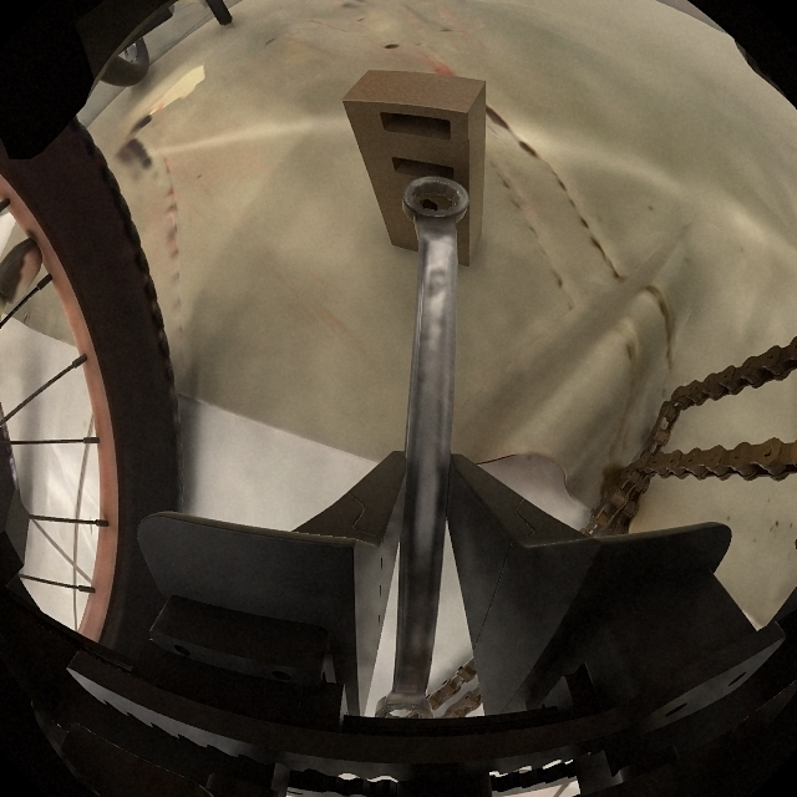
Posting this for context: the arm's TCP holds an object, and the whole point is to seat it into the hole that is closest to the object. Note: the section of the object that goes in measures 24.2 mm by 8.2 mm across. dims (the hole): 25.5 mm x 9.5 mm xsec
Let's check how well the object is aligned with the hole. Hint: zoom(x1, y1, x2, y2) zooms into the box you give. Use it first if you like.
zoom(250, 120, 570, 440)
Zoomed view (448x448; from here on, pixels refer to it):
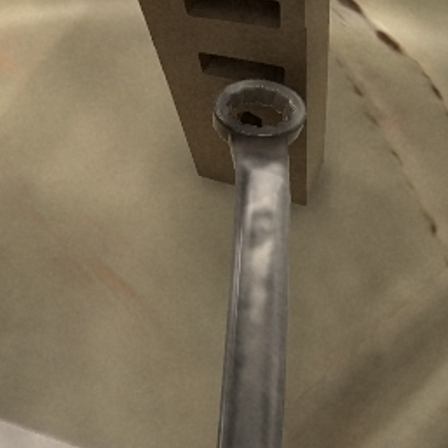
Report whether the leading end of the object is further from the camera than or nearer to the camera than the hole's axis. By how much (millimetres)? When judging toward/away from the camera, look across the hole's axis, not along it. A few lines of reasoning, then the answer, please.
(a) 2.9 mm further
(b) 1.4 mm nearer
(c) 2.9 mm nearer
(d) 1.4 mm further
Leading end at x=258, y=86, hole at x=241, y=70
Gap along the axis ≈ 5.0 mm
Pushed straight in, it lands at x=265, y=74
Its miss has a component of 6.4 px nearer to the camera
Scale that way ≈ 2.23 px/mm
Offset = 6.4 / 2.23 = 2.9 mm
Final answer: c
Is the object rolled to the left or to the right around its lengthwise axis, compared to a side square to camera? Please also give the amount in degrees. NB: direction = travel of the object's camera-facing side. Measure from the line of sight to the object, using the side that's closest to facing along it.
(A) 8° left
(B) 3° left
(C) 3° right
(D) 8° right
C
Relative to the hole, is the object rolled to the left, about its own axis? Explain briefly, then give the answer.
Across its leading end, its midline runs from x=235, y=85 to x=282, y=88
Matched to the hole, that would run from x=235, y=87 to x=282, y=86
So it's rolled about 10° to the right
Final answer: no
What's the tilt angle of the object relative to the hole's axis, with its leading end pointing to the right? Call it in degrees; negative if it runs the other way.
-19
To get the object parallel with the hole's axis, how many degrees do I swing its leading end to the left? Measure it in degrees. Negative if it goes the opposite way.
-19
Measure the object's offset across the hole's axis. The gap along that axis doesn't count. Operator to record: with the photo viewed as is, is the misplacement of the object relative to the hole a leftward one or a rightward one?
Rightward
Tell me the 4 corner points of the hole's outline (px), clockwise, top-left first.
x=197, y=51, x=284, y=67, x=285, y=90, x=202, y=74
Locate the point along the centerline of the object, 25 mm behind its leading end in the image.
x=256, y=163
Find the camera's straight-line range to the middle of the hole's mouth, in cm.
15.1 cm
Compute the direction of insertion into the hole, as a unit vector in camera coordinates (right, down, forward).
[0.39, -0.92, 0.10]
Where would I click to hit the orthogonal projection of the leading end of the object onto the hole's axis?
x=235, y=82
